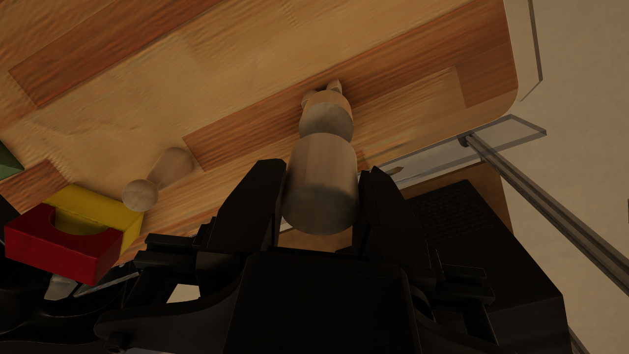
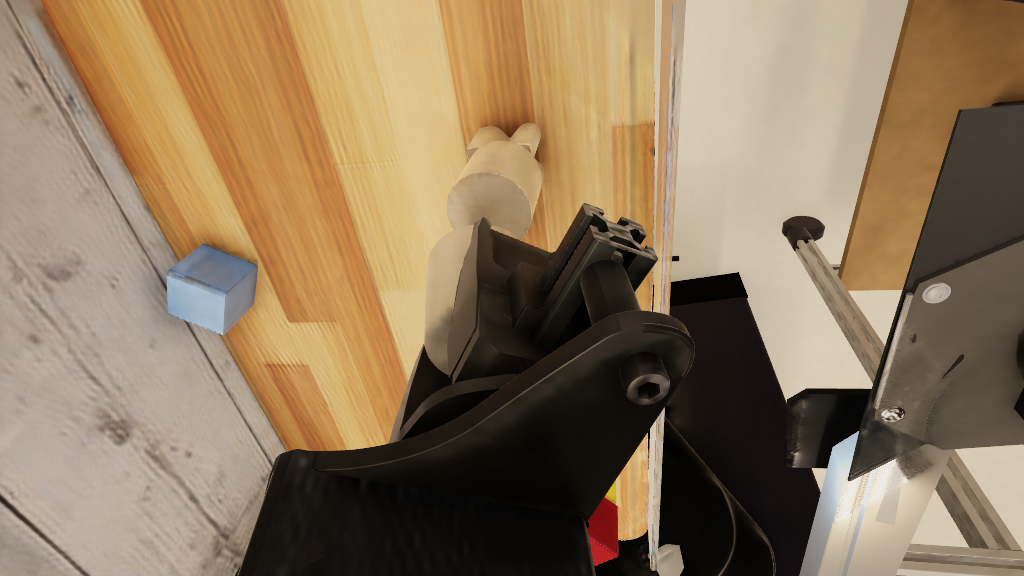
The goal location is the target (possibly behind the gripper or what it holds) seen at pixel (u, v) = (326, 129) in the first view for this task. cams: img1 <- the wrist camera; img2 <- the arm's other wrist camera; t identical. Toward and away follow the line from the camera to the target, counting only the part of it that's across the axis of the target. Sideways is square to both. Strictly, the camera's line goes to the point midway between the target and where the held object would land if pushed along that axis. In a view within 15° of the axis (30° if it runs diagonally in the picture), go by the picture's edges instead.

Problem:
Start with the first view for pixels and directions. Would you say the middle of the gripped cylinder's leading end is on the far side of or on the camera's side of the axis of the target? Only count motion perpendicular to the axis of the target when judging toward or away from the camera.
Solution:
Far side

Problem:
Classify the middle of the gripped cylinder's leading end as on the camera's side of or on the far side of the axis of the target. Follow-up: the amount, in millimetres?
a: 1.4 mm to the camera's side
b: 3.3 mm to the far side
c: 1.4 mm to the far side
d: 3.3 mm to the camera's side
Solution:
b

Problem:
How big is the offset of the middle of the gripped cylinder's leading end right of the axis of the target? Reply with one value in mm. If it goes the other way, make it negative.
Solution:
-0.1

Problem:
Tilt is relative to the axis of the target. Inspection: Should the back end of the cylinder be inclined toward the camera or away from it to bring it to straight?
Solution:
The back end should be inclined 15.9° toward the camera.

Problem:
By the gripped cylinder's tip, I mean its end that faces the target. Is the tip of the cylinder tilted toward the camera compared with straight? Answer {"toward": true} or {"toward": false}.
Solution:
{"toward": true}

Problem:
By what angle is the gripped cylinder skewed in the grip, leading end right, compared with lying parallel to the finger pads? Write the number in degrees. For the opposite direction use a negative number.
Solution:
0.2
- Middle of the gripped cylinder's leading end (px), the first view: (323, 159)
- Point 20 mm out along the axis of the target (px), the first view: (324, 143)
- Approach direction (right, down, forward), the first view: [0.06, -0.45, 0.89]
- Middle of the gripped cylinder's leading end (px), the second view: (478, 266)
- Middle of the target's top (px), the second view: (488, 213)
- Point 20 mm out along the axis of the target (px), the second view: (475, 243)
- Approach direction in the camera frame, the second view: [0.15, -0.56, 0.81]
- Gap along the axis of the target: 30.4 mm
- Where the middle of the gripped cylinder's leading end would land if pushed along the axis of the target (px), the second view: (497, 217)
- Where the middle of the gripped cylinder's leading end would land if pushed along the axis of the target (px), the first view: (325, 135)

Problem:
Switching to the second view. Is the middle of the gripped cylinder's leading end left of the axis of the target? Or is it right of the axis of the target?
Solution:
Right

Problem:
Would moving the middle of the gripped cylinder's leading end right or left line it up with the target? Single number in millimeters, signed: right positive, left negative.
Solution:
-3.3
